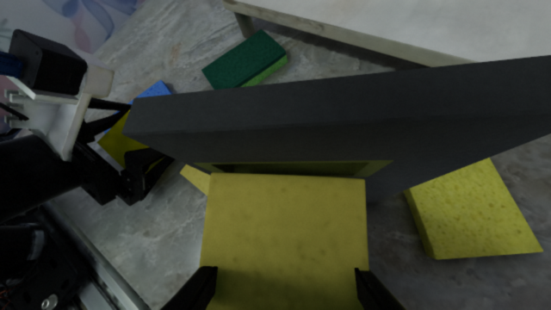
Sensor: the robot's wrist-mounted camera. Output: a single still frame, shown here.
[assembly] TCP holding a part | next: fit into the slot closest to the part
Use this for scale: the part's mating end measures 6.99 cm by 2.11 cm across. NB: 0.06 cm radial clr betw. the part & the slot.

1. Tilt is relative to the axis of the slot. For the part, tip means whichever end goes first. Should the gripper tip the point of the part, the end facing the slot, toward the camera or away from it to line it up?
Away from it

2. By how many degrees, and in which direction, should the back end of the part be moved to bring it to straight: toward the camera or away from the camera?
4°, toward the camera

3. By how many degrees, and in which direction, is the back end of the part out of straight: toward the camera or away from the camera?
4°, away from the camera
